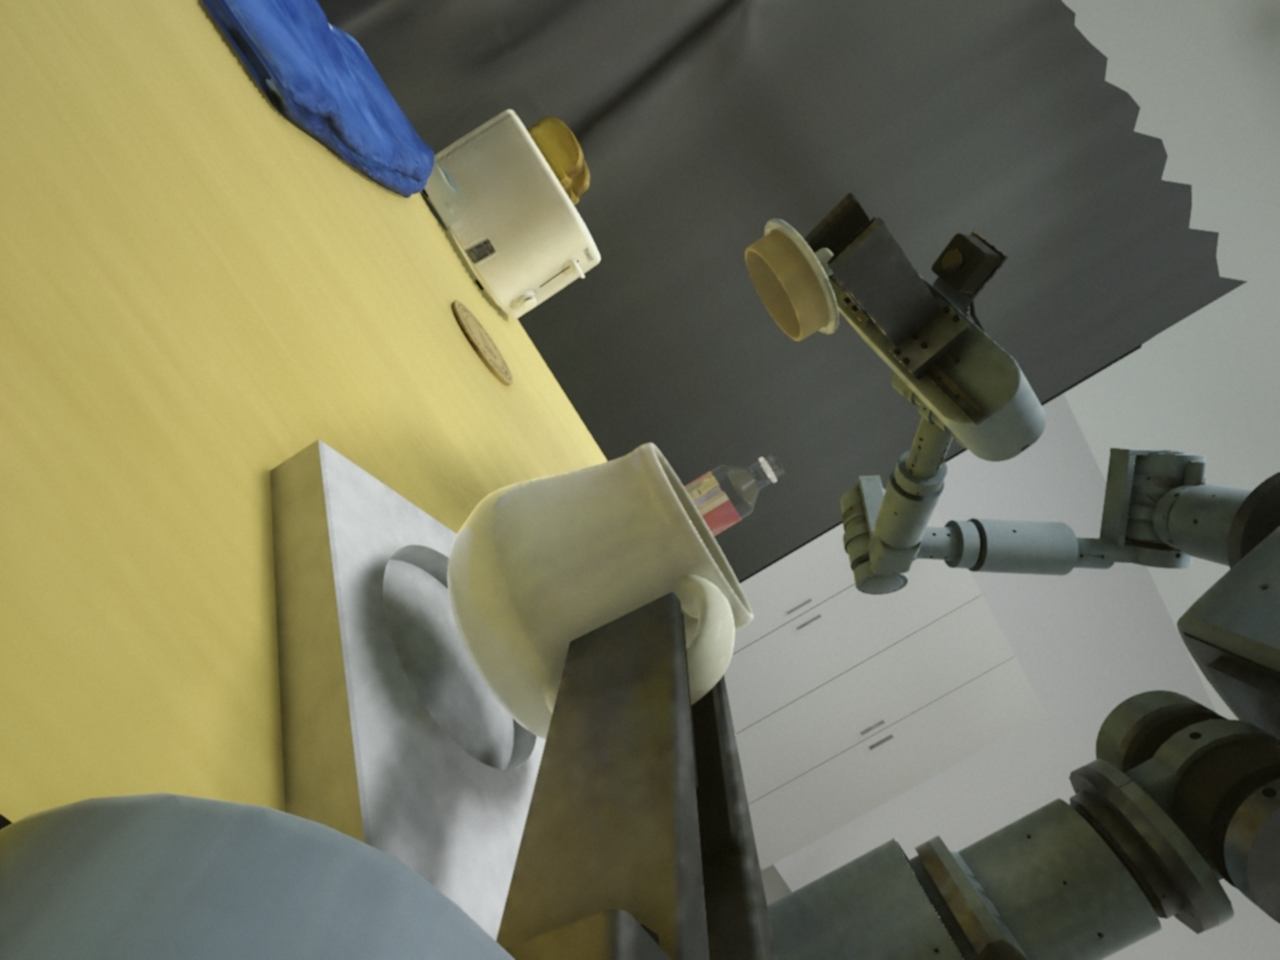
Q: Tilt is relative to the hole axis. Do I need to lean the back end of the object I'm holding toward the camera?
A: No.
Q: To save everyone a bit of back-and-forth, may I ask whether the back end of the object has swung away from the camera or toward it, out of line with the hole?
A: Toward
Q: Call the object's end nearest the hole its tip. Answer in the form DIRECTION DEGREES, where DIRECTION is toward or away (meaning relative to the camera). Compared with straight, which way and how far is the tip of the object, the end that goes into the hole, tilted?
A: away 2
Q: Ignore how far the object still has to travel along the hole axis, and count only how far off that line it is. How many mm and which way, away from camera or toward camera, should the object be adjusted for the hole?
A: 12 mm away from the camera.
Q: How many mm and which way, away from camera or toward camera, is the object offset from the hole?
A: 12 mm toward the camera.
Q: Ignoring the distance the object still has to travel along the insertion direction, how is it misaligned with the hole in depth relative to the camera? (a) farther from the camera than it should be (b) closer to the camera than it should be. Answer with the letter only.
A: b
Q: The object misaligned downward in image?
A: Yes
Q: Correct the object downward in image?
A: No
